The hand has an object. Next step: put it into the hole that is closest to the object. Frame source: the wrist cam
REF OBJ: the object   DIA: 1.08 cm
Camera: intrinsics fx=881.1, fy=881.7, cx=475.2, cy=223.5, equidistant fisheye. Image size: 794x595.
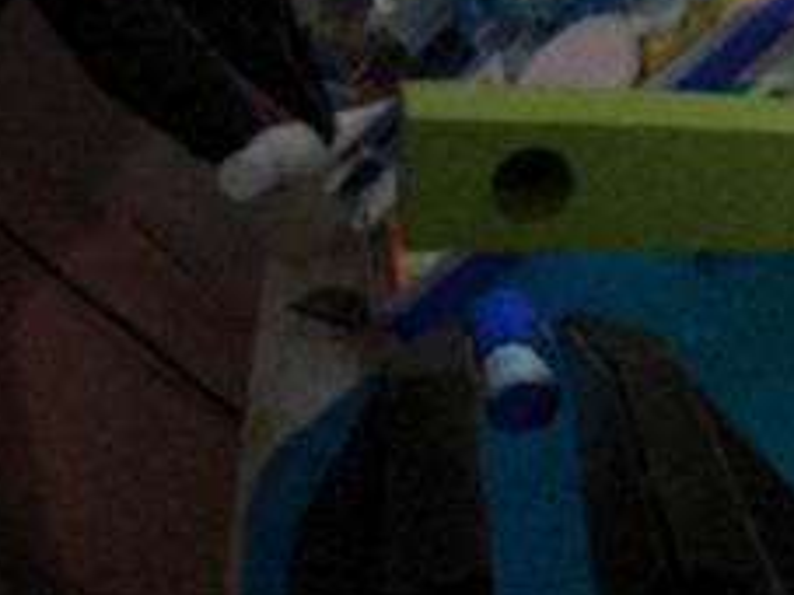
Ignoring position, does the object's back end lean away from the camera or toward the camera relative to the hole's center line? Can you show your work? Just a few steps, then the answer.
Leading end at [503, 322]
10 mm back along its center line: [513, 363]
If it were straight, that would be at [516, 366]
The difference has a component of 3.6 px toward the camera
At about 6.47 px/mm, that's 3.6 / 6.47 = 0.6 mm
Its back end leans asin(0.6 / 10) = 3° that way, so its leading end points away from the camera
So: Toward
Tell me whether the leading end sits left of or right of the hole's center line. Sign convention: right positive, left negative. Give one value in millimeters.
-10.6
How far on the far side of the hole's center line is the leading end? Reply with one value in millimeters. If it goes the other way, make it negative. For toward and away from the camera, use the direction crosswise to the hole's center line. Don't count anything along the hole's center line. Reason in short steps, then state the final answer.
Leading end at [503, 322], hole at [532, 186]
Gap along the axis ≈ 19.0 mm
Pushed straight in, it lands at [482, 254]
Its miss has a component of 45.2 px away from the camera
Scale that way ≈ 5.93 px/mm
Offset = 45.2 / 5.93 = 7.6 mm
So: 7.6
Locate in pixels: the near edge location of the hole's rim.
[519, 149]
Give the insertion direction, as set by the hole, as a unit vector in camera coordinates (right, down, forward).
[-0.14, -0.44, 0.88]
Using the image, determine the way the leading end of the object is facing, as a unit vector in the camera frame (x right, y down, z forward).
[-0.10, -0.41, 0.91]
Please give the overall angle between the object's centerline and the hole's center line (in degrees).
3°
